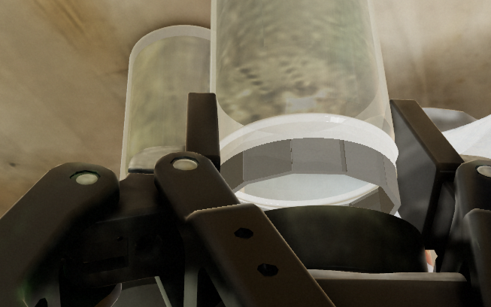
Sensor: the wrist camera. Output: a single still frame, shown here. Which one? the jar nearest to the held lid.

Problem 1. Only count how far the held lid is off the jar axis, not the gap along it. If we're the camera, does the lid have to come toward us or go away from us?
away from us
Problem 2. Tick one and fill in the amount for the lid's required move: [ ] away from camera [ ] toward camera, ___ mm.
Away from camera, 1.8 mm
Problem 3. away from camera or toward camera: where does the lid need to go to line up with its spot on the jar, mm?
away from camera, 1.8 mm
